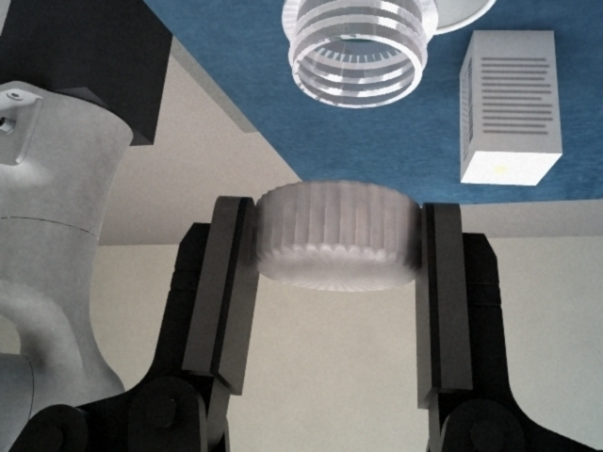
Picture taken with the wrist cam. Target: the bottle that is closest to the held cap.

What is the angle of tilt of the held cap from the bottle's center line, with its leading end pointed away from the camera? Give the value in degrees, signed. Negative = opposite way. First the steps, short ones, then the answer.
Leading end at [338, 212]
10 mm back along its center line: [336, 256]
If it were straight, that would be at [335, 256]
The difference has a component of 0.3 px nearer to the camera
At about 1.15 px/mm, that's 0.3 / 1.15 = 0.3 mm
Its back end leans asin(0.3 / 10) = 2° that way, so its leading end points further from the camera
Answer: +2
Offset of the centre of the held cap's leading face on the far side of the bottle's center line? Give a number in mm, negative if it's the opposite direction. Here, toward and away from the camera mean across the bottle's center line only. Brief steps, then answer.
Leading end at [338, 212], bottle at [356, 75]
Gap along the axis ≈ 33.5 mm
Pushed straight on, it lands at [346, 81]
Its miss has a component of 5.7 px further from the camera
Scale that way ≈ 2.38 px/mm
Offset = 5.7 / 2.38 = 2.4 mm
Answer: +2.4
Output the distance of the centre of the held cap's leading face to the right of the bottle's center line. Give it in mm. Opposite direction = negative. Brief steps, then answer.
Leading end at [338, 212], bottle at [356, 75]
Gap along the axis ≈ 33.5 mm
Pushed straight on, it lands at [346, 81]
Its miss has a component of 9.2 px to the left
Scale that way ≈ 4.23 px/mm
Offset = 9.2 / 4.23 = 2.2 mm
Answer: -2.2
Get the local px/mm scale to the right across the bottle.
4.3
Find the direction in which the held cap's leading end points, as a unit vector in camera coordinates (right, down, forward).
[0.07, -0.94, 0.32]
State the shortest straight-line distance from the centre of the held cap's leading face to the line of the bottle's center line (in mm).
3.2 mm
